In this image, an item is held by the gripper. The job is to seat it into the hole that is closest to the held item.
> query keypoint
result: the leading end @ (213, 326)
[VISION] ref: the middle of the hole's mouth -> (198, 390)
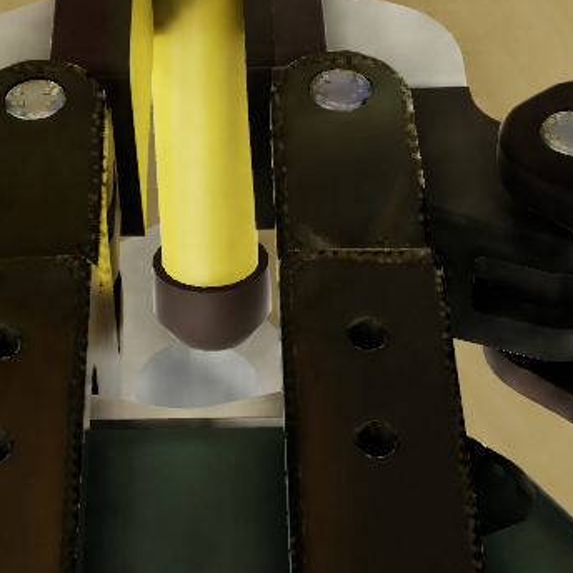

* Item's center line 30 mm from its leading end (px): (202, 99)
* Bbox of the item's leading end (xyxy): [163, 298, 263, 356]
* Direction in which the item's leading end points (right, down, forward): [0.06, 0.92, 0.38]
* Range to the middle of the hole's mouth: 22.5 cm
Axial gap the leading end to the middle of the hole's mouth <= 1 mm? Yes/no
No
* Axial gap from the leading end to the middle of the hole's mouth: 9 mm
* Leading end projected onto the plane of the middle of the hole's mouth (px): (211, 376)
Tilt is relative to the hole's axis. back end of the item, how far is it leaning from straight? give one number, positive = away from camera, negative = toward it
+16°
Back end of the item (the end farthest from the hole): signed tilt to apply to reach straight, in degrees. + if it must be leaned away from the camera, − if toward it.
-16°
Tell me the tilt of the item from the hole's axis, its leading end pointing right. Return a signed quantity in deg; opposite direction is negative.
+4
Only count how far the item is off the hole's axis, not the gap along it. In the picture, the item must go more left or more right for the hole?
More left
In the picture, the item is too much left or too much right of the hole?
Too much right
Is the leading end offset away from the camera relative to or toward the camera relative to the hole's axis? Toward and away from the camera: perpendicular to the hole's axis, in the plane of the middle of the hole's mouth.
Away
